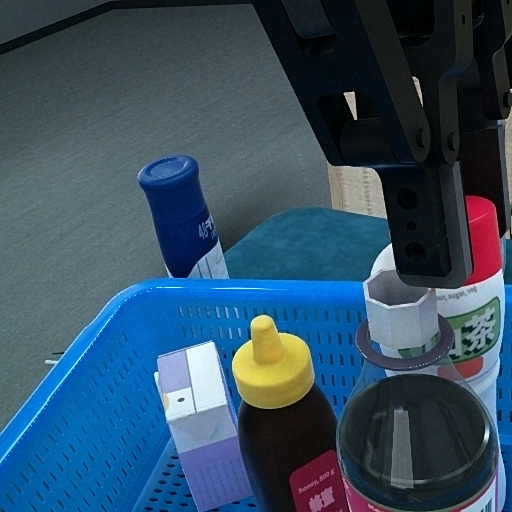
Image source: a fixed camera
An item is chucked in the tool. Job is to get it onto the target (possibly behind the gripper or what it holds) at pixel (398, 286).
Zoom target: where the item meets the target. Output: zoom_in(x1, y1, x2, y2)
zoom_in(272, 180, 512, 420)
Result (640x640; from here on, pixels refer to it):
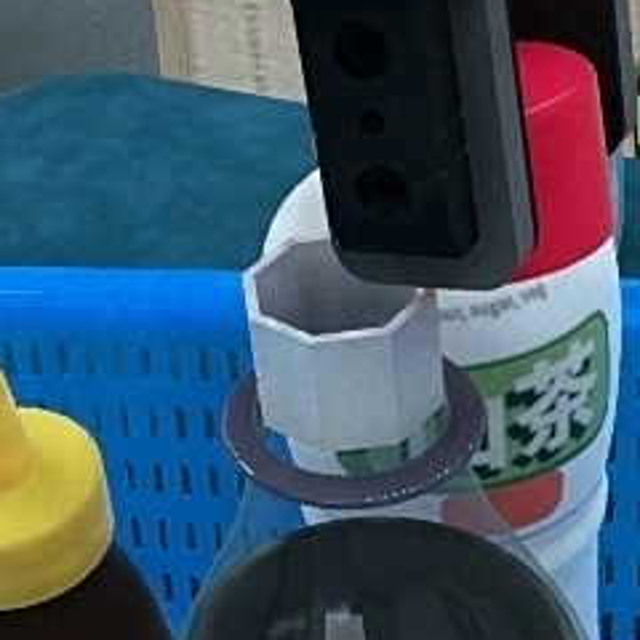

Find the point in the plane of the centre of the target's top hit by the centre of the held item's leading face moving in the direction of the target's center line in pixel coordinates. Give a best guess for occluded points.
(486, 273)

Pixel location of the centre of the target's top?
(337, 283)

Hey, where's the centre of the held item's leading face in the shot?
(484, 235)

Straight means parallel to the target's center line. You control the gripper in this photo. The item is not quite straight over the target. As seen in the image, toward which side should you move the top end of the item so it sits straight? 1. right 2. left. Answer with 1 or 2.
1

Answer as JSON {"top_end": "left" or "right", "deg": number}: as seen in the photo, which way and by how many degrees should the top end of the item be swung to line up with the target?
{"top_end": "right", "deg": 5}

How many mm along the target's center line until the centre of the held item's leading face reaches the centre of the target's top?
5.8 mm

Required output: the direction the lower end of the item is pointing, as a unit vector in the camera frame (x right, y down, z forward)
[0.24, 0.91, 0.33]

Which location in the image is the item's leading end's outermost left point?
(360, 252)

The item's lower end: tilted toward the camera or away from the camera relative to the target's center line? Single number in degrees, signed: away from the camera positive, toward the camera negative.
-11

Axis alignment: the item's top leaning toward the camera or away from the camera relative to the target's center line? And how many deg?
Away, 11 degrees
